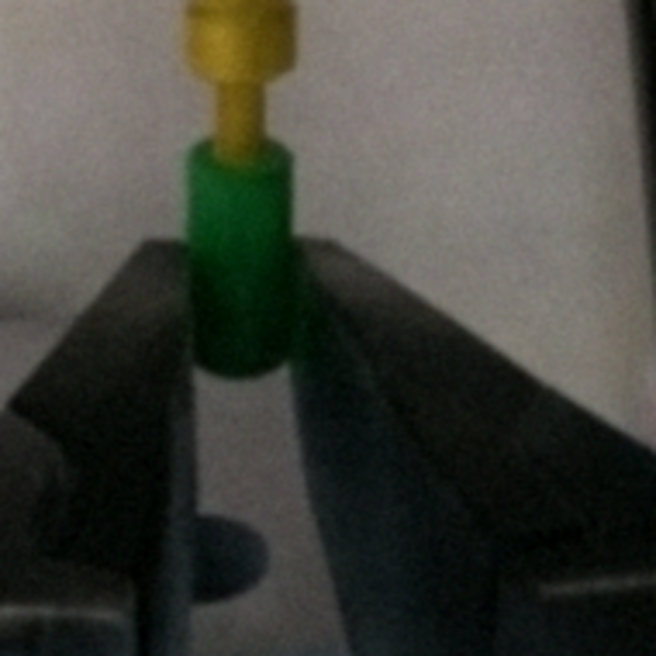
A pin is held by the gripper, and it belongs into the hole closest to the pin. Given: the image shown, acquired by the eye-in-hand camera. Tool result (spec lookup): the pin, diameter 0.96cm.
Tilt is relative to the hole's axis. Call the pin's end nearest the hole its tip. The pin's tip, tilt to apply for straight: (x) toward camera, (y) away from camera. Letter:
x
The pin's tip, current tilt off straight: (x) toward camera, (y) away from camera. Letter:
y
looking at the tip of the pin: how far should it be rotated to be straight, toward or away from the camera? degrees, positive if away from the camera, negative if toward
-12°
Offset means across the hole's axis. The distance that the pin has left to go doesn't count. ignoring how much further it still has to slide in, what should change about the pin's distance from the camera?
make it closer
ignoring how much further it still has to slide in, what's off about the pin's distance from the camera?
it's too far
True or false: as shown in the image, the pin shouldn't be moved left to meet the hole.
False
